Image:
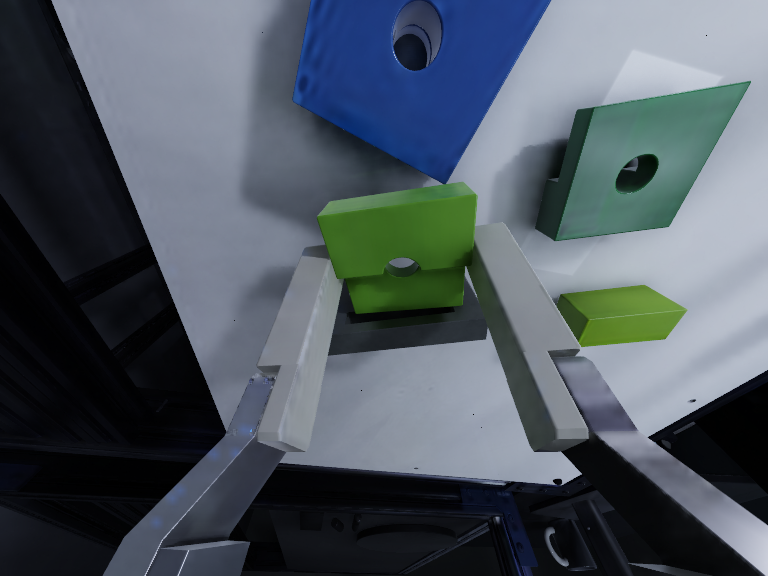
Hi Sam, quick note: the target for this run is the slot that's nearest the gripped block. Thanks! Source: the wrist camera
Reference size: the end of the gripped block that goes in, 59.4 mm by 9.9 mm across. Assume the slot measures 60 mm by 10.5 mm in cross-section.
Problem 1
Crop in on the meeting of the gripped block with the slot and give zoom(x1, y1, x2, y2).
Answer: zoom(290, 150, 540, 400)
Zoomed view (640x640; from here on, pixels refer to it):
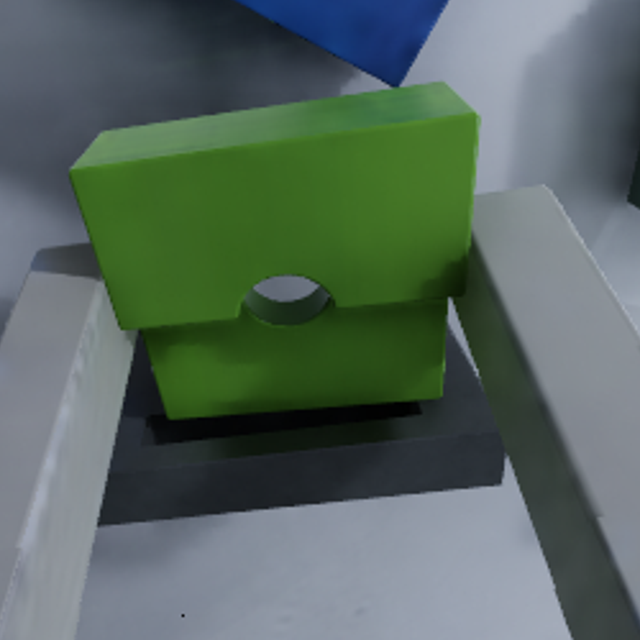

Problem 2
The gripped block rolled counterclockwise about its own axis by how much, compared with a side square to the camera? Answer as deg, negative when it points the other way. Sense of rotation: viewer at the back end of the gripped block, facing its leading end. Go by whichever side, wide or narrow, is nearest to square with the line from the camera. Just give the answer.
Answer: -3

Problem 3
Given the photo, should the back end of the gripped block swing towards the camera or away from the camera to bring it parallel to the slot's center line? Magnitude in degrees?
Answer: 2° away

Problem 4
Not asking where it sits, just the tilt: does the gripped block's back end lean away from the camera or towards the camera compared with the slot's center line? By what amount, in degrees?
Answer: 2° towards

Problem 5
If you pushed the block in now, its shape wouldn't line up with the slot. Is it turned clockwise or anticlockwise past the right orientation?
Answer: It's turned clockwise past it.

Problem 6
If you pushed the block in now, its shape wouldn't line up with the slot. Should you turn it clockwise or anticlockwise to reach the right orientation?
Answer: Turn it anticlockwise.

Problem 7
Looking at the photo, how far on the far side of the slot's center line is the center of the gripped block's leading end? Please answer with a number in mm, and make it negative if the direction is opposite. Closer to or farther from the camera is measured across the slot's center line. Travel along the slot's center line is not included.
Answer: 4

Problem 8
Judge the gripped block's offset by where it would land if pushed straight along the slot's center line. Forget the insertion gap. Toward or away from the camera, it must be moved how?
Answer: Toward the camera

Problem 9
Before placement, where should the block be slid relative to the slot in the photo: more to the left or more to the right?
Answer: It should be slid more to the left.

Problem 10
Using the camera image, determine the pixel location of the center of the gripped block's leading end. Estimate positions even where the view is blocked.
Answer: (300, 395)

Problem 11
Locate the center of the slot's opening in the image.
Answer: (277, 415)

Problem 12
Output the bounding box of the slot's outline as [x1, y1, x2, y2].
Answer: [139, 384, 422, 447]

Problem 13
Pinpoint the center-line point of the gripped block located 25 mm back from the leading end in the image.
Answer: (288, 299)

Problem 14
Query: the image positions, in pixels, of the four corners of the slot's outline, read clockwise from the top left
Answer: (146, 415), (410, 384), (422, 414), (139, 447)

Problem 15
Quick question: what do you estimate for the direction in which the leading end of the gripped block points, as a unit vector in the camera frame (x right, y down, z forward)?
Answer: [0.15, 0.80, 0.58]

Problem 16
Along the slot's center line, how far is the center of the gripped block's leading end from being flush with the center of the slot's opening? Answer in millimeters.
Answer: 1 mm

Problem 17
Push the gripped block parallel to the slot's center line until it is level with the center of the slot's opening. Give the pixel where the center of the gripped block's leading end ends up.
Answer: (300, 399)
